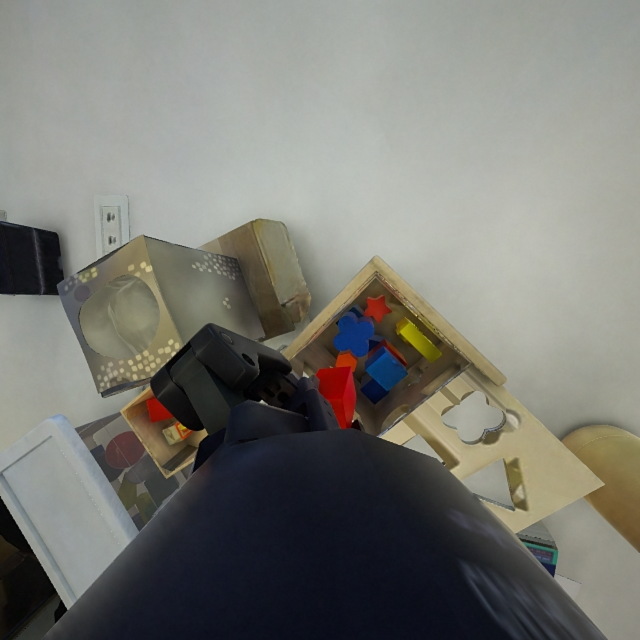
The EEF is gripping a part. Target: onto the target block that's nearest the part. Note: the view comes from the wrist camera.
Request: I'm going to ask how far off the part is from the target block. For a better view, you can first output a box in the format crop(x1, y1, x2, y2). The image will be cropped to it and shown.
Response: crop(280, 310, 380, 410)
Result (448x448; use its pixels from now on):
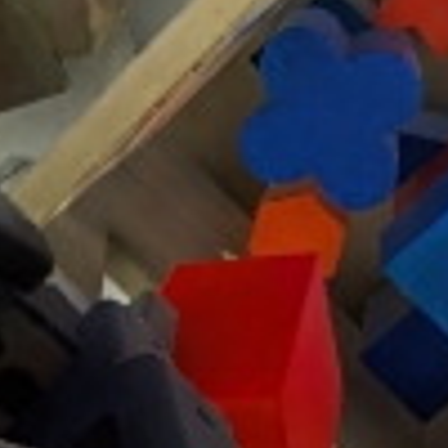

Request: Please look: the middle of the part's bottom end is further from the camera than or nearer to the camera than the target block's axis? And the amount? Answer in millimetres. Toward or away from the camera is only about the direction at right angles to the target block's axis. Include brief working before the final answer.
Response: Leading end at (258, 325), target block at (295, 240)
Gap along the axis ≈ 77.4 mm
Pushed straight on, it lands at (301, 214)
Its miss has a component of 26.7 px nearer to the camera
Scale that way ≈ 3.56 px/mm
Offset = 26.7 / 3.56 = 7.5 mm
Answer: 7.5 mm nearer

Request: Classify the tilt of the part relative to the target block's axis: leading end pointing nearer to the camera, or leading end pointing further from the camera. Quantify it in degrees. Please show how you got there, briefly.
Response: Leading end at (258, 325)
30 mm back along its center line: (229, 397)
If it were straight, that would be at (232, 393)
The difference has a component of 4.4 px further from the camera
At about 5.42 px/mm, that's 4.4 / 5.42 = 0.8 mm
Its back end leans asin(0.8 / 30) = 2° that way, so its leading end points nearer to the camera
Answer: 2 deg nearer

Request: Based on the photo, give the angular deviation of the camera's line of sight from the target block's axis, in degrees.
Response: 19

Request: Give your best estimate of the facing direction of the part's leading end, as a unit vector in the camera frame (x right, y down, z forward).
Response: [0.24, -0.15, 0.96]
